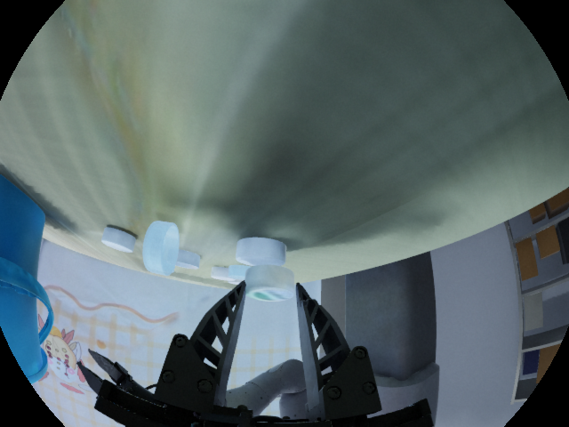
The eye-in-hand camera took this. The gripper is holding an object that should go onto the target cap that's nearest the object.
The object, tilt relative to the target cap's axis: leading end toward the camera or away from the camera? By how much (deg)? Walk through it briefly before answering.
If it were straight, the object would be seen about 81° from end-on
It's seen about 68° from end-on
Its back end leans 81 - 68 = 13° toward the camera, so its leading end points away from the camera
Final answer: 13 degrees away
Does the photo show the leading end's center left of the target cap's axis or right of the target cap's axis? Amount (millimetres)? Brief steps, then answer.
Leading end at [269, 274], target cap at [260, 262]
Gap along the axis ≈ 7.6 mm
Pushed straight on, it lands at [270, 263]
Its miss has a component of 10.2 px right
Scale that way ≈ 1.47 px/mm
Offset = 10.2 / 1.47 = 6.9 mm
Final answer: 6.9 mm right
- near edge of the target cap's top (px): [260, 257]
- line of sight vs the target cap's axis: 78 degrees
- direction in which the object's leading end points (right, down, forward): [0.02, -0.78, 0.63]
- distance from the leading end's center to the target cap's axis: 6.9 mm
